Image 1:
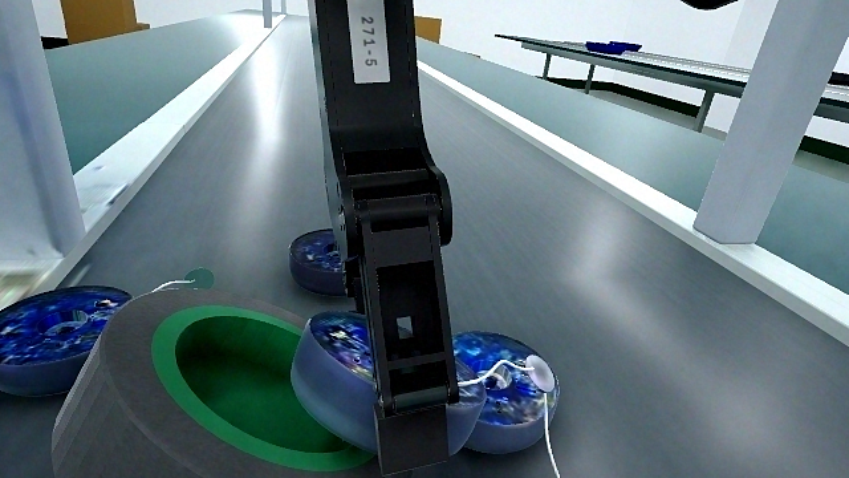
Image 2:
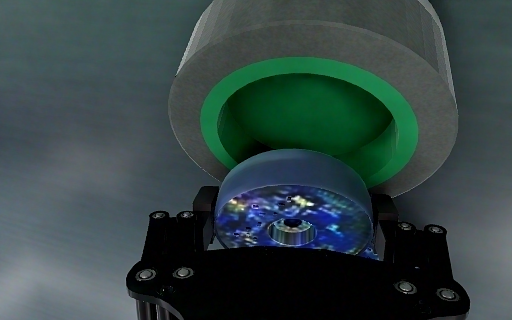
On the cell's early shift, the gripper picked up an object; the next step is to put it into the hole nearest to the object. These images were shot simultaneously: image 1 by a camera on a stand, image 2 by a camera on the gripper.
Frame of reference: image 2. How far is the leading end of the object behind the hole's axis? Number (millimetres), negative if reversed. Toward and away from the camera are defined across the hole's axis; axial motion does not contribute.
34

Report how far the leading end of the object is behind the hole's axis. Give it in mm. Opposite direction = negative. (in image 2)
34

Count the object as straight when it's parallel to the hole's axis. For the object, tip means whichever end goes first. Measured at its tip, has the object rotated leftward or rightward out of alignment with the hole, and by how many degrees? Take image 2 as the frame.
Leftward, 5°

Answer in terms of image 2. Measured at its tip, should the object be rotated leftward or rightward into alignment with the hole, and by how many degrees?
Rightward, 5°

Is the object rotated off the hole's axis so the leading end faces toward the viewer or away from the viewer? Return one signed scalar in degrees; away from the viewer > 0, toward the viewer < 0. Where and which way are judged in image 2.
7

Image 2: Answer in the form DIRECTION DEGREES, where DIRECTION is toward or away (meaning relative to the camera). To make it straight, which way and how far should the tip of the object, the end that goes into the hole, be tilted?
toward 7
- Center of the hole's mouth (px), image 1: (281, 375)
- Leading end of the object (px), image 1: (376, 406)
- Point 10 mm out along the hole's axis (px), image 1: (295, 350)
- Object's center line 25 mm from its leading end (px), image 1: (404, 341)
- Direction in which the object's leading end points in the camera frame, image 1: [-0.39, 0.92, 0.08]
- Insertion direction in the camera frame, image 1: [-0.52, 0.85, 0.12]
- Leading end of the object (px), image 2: (293, 195)
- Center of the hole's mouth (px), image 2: (304, 140)
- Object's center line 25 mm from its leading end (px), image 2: (291, 244)
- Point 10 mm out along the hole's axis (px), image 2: (301, 162)
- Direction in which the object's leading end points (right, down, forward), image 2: [0.08, -0.73, 0.68]
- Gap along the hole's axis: 4 mm
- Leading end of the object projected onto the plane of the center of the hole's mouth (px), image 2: (294, 186)
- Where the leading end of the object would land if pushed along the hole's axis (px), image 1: (370, 416)
